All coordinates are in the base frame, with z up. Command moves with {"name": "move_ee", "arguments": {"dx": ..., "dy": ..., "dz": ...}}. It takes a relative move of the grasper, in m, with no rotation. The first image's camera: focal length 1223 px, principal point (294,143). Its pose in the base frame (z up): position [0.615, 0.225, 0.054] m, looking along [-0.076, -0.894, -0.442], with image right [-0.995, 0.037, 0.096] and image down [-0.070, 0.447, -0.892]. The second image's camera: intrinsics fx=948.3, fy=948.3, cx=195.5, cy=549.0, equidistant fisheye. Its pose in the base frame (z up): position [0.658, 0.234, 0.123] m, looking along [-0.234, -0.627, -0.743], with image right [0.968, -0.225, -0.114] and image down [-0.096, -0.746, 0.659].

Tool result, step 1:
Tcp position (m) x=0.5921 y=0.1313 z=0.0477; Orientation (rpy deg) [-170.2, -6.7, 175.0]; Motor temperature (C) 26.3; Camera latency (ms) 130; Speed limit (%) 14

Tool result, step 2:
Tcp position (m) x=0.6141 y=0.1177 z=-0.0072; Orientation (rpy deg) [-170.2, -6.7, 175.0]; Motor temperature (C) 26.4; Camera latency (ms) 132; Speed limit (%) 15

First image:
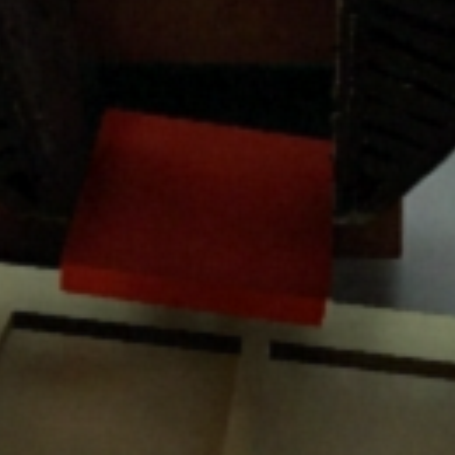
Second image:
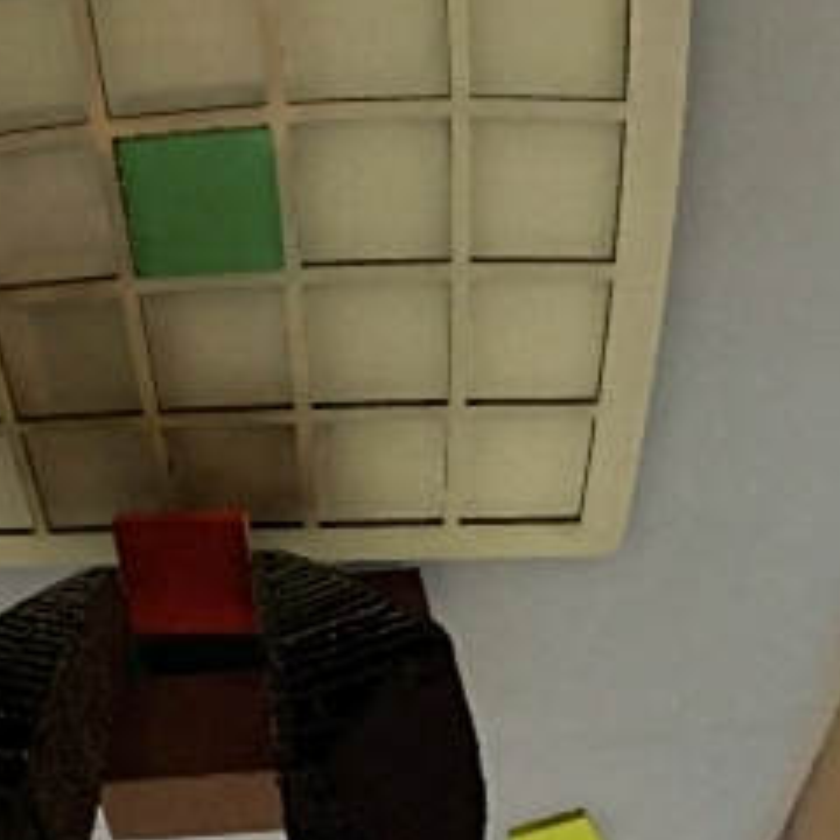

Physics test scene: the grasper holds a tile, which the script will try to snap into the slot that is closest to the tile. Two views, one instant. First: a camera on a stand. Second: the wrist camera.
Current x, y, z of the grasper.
x=0.6141 y=0.1177 z=-0.0072

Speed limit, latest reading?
15%

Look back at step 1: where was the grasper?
x=0.5921 y=0.1313 z=0.0477
